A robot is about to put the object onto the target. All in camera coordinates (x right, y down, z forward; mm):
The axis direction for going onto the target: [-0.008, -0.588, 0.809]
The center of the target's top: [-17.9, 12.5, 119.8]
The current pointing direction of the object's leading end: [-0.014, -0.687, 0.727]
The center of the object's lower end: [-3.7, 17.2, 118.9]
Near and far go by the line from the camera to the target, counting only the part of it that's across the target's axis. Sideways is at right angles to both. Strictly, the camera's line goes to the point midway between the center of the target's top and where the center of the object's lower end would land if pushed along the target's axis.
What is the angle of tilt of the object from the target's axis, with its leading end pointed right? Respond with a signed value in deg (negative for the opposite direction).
-1
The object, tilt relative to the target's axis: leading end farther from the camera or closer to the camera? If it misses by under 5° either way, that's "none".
closer
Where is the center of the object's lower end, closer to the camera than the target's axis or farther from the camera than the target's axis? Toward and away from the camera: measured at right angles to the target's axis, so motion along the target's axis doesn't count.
farther
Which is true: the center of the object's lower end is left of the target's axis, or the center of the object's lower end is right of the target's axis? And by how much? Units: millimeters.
14 mm right
